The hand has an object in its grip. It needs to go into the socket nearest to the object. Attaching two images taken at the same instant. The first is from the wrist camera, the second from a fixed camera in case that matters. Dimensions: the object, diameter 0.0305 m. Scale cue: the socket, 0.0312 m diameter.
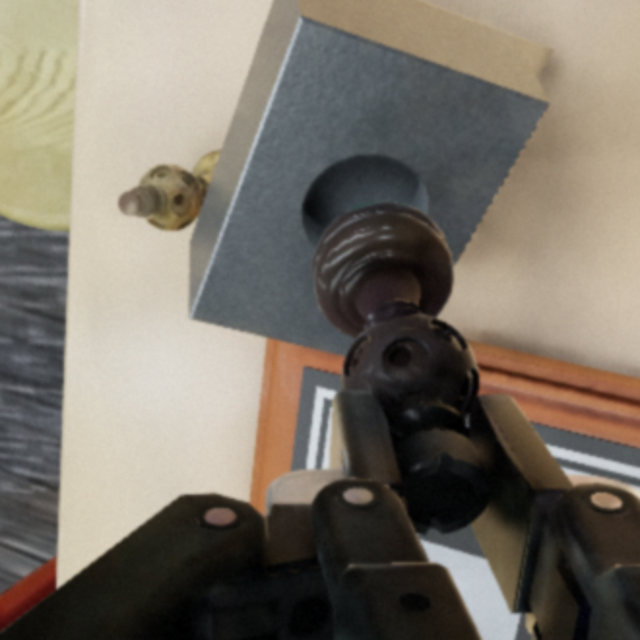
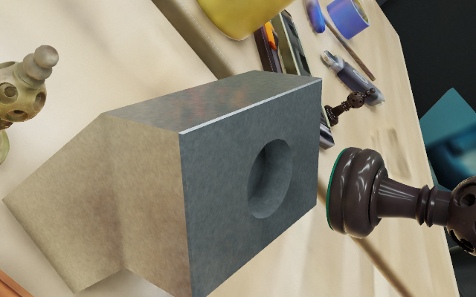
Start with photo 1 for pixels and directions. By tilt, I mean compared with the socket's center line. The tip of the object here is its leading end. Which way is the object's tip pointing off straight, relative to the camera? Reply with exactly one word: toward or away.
away
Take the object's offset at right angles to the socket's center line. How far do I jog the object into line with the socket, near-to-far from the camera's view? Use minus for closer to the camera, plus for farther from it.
+4.4 mm
